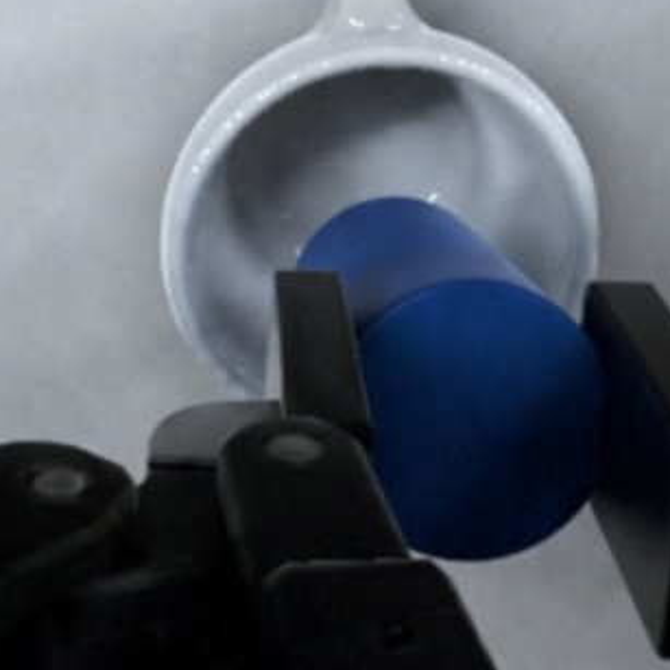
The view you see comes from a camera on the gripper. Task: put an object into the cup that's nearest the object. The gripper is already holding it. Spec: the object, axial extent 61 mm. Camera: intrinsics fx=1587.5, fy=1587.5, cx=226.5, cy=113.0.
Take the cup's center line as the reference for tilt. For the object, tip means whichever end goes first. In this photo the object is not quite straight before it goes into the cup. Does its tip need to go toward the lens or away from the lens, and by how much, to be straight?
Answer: Toward the lens, 12°
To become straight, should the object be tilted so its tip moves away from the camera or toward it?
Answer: It should be tilted so its tip moves toward the camera.
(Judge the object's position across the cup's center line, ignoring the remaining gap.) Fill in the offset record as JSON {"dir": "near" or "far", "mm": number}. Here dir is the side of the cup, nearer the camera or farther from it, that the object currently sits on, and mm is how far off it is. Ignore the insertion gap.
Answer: {"dir": "far", "mm": 3.7}
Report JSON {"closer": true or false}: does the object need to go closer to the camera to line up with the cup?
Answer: {"closer": true}
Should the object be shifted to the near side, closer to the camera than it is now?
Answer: Yes
